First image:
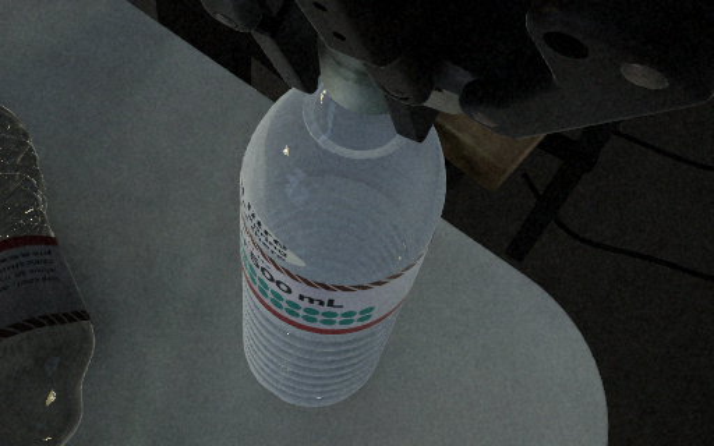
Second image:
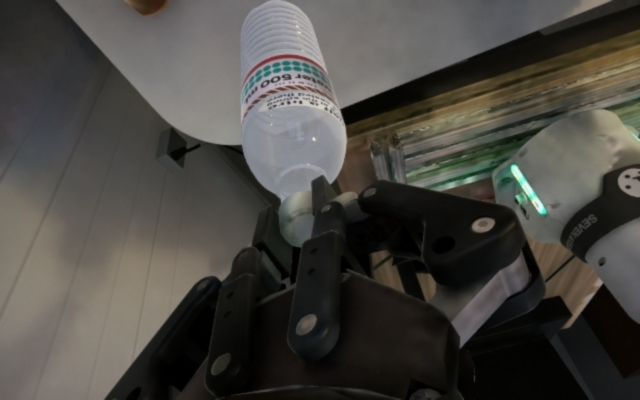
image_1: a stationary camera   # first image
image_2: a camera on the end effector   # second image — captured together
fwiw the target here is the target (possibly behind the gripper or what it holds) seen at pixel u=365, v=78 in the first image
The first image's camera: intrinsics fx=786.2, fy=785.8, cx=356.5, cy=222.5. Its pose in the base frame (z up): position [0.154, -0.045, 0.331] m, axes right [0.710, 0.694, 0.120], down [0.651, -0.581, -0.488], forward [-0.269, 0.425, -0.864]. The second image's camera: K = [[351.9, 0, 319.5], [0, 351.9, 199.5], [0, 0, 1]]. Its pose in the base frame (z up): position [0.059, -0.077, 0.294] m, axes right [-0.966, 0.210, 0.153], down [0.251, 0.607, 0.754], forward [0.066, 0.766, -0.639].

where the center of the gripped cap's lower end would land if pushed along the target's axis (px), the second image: (304, 206)
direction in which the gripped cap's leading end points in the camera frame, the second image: [-0.16, -0.63, 0.76]
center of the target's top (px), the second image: (304, 204)
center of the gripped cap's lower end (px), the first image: (374, 69)
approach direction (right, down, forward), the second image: [-0.15, -0.75, 0.64]
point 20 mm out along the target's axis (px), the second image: (309, 235)
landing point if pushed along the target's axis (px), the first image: (372, 77)
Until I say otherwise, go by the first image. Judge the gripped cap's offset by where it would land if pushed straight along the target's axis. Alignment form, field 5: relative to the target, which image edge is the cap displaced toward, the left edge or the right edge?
Right edge
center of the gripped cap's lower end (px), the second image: (304, 211)
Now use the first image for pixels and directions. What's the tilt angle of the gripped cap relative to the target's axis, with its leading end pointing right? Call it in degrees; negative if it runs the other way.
7.3
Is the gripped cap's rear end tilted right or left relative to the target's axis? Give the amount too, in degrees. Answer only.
7.3° left
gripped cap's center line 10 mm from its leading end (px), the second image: (307, 224)
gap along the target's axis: 3.1 mm
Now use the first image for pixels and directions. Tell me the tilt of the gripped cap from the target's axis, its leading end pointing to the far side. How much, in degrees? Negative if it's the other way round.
6.2
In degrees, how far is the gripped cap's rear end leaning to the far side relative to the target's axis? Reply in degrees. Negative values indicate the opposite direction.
-6.2
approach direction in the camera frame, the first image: [-0.12, 0.49, 0.86]
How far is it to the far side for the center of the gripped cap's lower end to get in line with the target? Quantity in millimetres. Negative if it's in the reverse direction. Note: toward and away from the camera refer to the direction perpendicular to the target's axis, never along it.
-1.1
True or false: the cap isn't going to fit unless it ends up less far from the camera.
True
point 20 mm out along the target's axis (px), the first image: (376, 22)
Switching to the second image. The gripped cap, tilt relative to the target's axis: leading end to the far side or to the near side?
far side
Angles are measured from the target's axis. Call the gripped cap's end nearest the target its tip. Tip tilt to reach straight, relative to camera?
9.6° toward the camera.
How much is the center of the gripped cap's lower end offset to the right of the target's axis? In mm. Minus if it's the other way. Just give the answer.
-0.5
